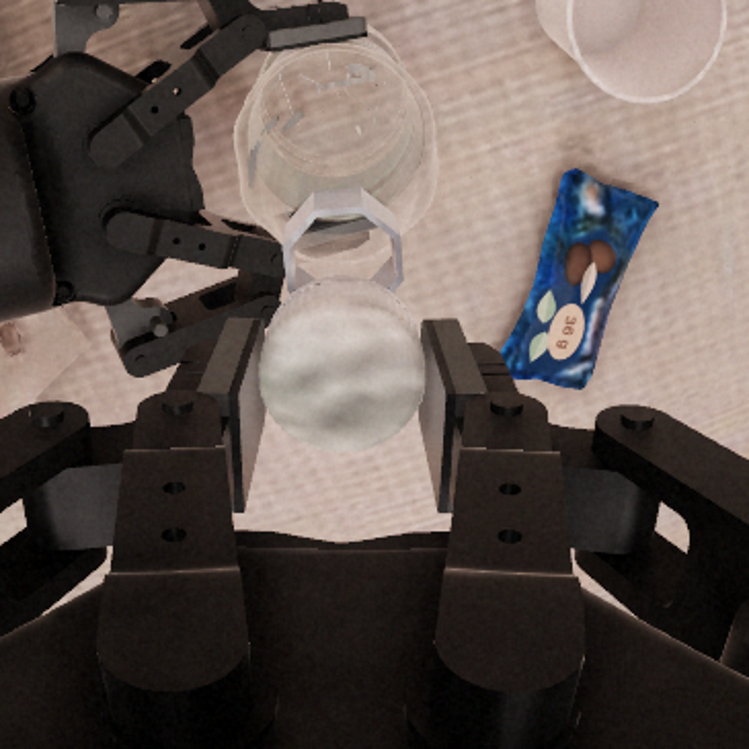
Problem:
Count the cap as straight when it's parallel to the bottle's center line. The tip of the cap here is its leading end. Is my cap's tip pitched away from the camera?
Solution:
Yes.
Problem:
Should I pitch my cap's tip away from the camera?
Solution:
No.
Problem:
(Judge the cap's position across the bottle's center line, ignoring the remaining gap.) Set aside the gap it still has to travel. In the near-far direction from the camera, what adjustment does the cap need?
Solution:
Move it nearer the camera.
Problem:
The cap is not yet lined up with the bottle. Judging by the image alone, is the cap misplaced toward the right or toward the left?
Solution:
Toward the left
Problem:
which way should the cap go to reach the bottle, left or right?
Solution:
right
